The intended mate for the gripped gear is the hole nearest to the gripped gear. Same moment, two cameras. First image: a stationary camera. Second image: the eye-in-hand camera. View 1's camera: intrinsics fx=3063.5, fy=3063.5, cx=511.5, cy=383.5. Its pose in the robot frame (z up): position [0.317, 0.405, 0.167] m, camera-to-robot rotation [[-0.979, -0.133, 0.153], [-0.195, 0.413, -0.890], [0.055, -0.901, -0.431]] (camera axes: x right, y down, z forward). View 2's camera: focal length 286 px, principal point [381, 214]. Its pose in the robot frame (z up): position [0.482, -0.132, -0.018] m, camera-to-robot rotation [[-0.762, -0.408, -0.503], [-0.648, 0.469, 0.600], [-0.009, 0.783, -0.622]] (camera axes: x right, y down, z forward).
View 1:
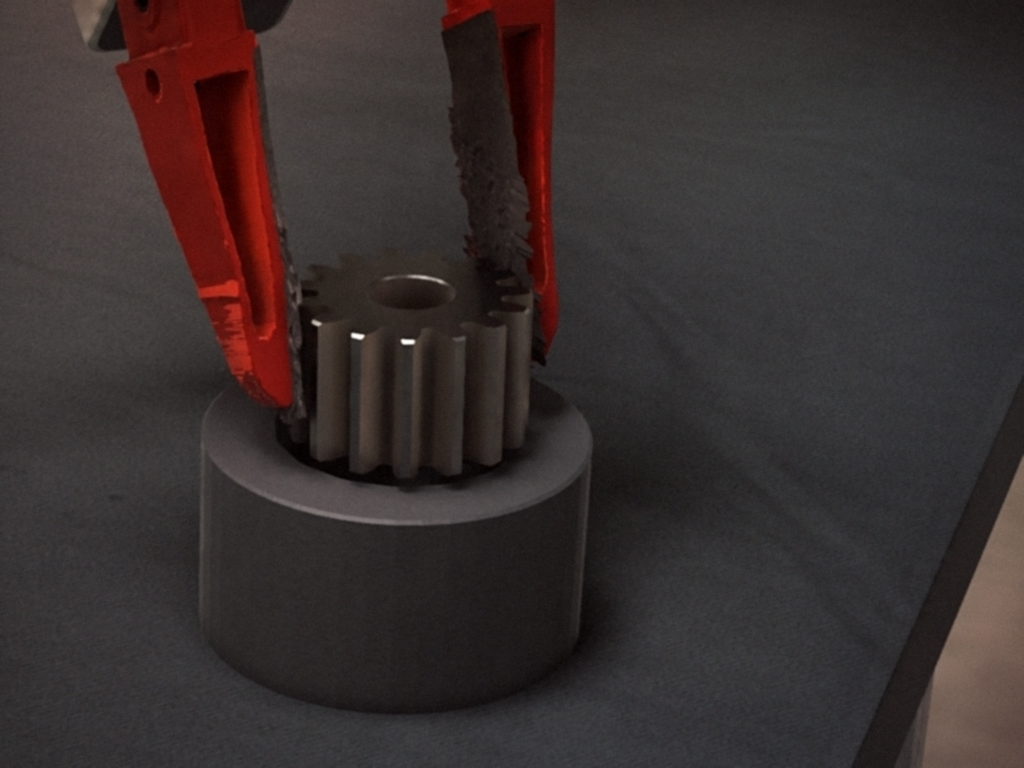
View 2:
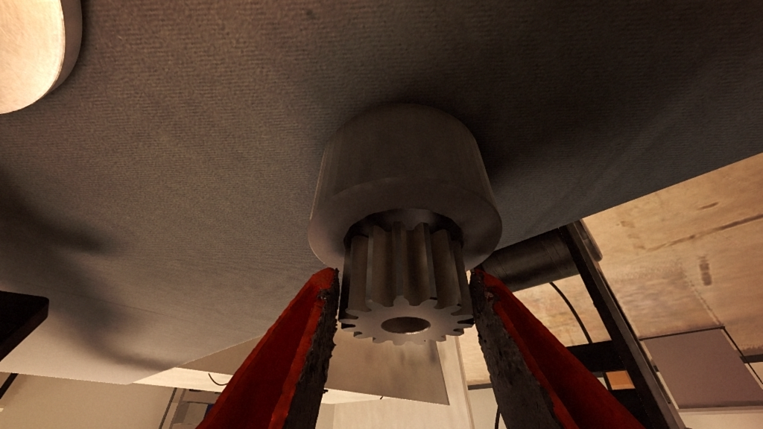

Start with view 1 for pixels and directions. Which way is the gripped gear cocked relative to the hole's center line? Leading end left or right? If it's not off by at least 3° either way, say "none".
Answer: none

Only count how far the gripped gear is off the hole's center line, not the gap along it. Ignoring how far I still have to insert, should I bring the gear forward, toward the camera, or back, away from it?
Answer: I should bring it back.

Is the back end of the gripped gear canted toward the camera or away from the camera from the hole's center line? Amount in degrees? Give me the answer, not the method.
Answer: away, 1.4°
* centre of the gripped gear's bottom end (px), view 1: [406, 427]
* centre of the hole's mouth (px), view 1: [397, 429]
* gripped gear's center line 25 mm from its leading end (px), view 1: [410, 295]
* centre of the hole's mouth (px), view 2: [403, 246]
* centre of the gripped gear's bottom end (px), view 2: [402, 255]
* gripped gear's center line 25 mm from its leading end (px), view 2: [405, 324]
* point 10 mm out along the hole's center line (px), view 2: [404, 270]
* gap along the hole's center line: 2.0 mm
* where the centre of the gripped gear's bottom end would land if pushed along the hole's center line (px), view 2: [402, 251]
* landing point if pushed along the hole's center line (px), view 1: [406, 437]

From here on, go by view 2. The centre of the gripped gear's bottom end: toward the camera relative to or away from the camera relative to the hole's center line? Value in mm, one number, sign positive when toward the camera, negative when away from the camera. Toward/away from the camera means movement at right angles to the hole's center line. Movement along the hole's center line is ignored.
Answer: -3.4
